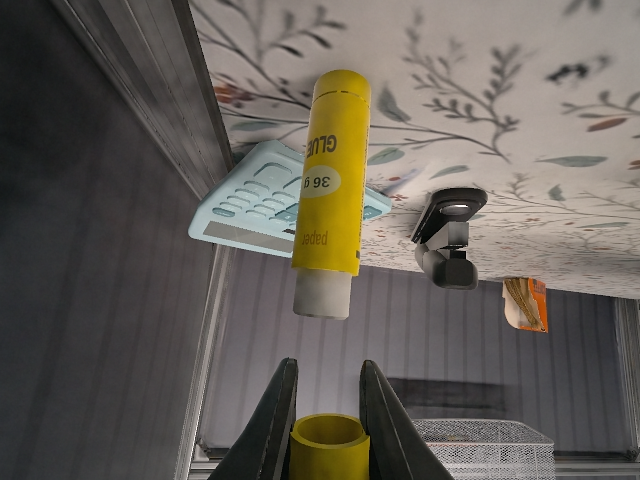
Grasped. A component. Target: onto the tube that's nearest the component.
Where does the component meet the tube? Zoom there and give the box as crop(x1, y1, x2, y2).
crop(230, 260, 450, 480)
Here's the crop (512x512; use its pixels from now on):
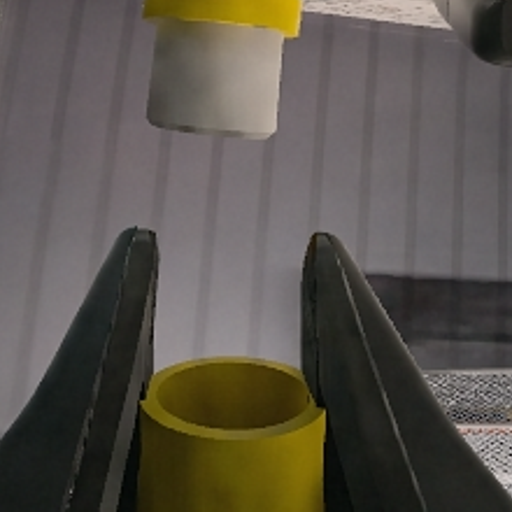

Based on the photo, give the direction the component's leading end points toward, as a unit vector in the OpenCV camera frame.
[0.00, -0.97, 0.25]

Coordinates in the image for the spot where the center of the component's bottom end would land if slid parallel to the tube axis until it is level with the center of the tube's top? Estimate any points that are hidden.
(254, 135)

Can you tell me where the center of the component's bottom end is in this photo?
(233, 392)

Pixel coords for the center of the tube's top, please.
(209, 130)

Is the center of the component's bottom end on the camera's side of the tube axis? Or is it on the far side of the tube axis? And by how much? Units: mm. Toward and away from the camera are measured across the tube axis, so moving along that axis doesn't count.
Can't tell exactly from this view: somewhere between 11.0 mm to the camera's side and 6.0 mm to the far side. I'd look again from closer, or from another side.

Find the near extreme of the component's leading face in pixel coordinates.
(232, 439)

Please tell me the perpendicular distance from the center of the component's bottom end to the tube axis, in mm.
6.8 mm
